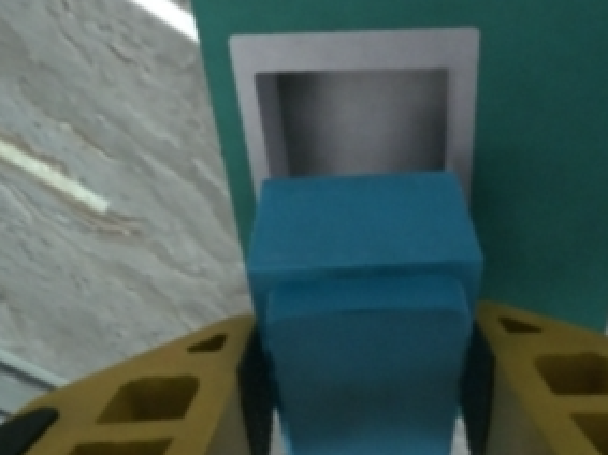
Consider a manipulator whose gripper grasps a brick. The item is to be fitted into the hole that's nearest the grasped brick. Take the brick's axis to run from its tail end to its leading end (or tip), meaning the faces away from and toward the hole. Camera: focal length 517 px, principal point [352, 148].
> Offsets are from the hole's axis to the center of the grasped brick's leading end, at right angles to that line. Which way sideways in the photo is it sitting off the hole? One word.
right
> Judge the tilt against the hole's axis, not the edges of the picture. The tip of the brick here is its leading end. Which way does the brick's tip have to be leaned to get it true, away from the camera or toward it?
Away
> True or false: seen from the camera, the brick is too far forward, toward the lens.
False
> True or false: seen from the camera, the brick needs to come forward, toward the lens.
True
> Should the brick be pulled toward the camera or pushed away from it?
pulled
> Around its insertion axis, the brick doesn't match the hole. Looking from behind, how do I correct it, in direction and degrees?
Counter-clockwise by 2°
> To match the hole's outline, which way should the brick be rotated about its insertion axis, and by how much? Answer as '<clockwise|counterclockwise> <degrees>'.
counterclockwise 2
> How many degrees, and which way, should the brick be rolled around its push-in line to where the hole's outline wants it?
2° counterclockwise.
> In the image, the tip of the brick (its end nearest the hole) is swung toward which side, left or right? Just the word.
left
